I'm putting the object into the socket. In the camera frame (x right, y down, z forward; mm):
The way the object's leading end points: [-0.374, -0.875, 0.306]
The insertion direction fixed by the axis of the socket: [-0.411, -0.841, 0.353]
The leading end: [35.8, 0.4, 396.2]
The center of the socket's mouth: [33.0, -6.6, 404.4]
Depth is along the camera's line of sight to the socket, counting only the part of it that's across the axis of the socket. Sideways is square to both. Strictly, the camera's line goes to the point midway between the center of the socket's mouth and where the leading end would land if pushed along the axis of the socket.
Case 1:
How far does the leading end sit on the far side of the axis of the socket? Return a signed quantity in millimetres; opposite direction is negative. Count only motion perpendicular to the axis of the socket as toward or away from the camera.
-5
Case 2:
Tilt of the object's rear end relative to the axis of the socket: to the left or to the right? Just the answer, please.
Left
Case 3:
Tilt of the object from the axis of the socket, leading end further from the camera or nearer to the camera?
Nearer
